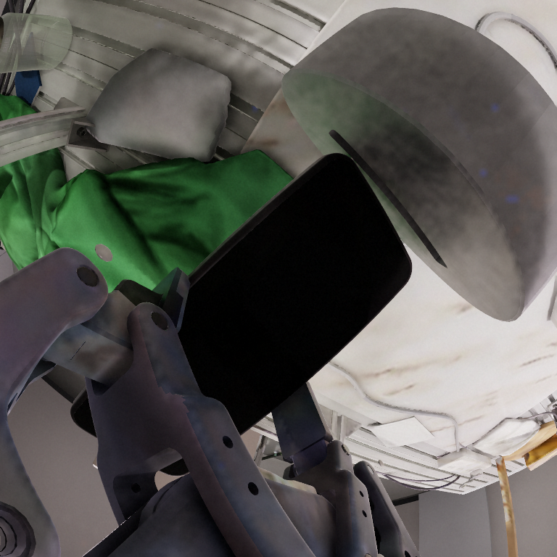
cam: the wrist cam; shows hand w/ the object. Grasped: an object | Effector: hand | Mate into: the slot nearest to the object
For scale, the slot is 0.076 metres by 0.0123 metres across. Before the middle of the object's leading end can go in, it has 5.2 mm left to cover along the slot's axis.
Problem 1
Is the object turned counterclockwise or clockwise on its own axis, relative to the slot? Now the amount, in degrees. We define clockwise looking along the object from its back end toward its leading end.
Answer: 9.8° clockwise

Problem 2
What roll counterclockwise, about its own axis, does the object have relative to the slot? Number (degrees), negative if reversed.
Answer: -9.8

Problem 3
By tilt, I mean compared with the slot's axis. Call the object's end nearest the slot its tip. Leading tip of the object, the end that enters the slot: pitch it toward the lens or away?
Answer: Toward the lens

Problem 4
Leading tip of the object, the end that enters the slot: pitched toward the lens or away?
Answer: Away

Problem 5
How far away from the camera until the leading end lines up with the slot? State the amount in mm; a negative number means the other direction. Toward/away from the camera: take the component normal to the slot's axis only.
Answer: -12.2

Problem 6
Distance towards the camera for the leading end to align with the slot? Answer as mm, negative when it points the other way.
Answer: 12.2

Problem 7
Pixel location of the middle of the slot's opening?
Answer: [395, 202]

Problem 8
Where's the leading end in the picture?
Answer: [382, 213]

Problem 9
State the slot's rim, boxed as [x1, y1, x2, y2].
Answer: [327, 128, 449, 269]

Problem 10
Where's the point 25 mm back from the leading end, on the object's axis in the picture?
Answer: [344, 250]

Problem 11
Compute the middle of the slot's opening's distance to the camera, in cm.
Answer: 11.6 cm

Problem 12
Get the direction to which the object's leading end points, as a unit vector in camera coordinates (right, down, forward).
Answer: [0.73, -0.68, 0.03]

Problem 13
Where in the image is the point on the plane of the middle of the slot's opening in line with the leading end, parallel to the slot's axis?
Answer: [390, 205]

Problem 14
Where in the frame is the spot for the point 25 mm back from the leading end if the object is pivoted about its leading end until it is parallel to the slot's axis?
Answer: [343, 251]

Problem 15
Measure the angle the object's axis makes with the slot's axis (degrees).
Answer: 17.1

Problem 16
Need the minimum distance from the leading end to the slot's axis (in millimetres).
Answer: 12.2
